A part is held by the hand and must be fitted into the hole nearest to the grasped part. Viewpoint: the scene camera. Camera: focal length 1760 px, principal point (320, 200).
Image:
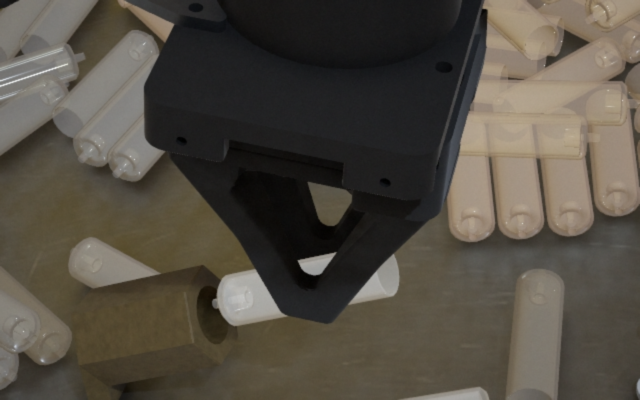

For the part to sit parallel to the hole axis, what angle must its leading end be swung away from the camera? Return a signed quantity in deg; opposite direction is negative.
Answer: 0
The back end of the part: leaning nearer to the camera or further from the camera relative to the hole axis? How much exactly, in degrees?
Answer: 0°
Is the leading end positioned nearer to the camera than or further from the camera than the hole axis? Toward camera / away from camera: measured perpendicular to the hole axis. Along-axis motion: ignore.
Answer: Nearer
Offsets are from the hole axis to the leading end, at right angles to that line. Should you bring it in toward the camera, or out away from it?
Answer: Out away from it
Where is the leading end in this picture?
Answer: (214, 303)
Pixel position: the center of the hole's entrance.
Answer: (212, 314)
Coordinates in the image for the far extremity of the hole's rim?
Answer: (227, 311)
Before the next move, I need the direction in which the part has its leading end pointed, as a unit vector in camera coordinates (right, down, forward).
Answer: [-0.87, 0.19, 0.45]
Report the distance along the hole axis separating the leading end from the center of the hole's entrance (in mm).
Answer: 4.9 mm
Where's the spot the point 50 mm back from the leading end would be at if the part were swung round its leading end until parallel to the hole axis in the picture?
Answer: (374, 271)
